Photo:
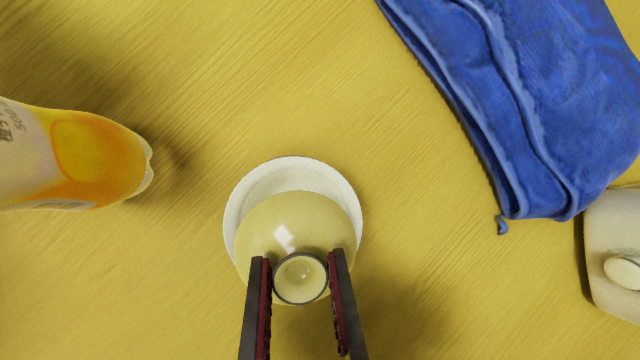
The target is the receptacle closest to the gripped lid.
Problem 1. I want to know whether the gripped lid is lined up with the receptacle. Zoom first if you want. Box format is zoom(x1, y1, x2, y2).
zoom(120, 20, 460, 360)
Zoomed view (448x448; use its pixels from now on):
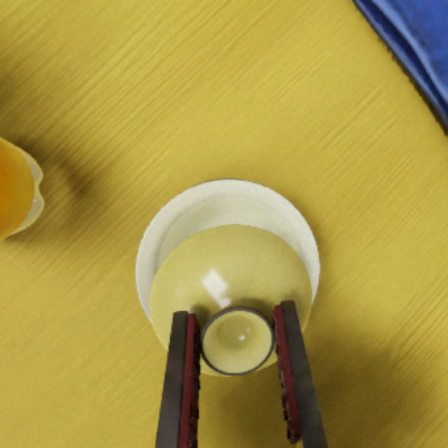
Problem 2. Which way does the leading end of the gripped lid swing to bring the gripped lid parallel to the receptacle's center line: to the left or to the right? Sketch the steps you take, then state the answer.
Leading end at (233, 302)
30 mm back along its center line: (237, 340)
If it were straight, that would be at (235, 328)
The difference has a component of 2.6 px to the right
At about 2.74 px/mm, that's 2.6 / 2.74 = 0.9 mm
Its tail end leans asin(0.9 / 30) = 2° that way, so its leading end points to the left
=> Right
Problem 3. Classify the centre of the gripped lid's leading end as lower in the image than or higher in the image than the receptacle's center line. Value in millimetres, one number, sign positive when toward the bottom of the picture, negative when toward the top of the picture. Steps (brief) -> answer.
Leading end at (233, 302), receptacle at (230, 270)
Gap along the axis ≈ 7.8 mm
Pushed straight in, it lands at (233, 297)
Its miss has a component of 26.6 px toward the bottom of the picture
Scale that way ≈ 2.03 px/mm
Offset = 26.6 / 2.03 = 13.1 mm
=> 13.1
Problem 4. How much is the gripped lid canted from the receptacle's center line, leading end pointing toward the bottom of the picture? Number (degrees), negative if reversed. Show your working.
Leading end at (233, 302)
30 mm back along its center line: (237, 340)
If it were straight, that would be at (235, 328)
The difference has a component of 12.7 px toward the bottom of the picture
At about 2.7 px/mm, that's 12.7 / 2.7 = 4.7 mm
Its tail end leans asin(4.7 / 30) = 9° that way, so its leading end points toward the top of the picture
=> -9
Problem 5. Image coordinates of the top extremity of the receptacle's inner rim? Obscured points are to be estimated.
(230, 181)
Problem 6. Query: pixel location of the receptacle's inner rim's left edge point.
(138, 273)
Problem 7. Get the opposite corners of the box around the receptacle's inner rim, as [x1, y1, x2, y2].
[139, 182, 316, 357]
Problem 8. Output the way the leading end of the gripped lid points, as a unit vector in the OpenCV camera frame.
[-0.14, -0.17, 0.97]
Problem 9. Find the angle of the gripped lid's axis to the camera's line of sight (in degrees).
27°
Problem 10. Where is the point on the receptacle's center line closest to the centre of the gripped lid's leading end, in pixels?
(231, 274)
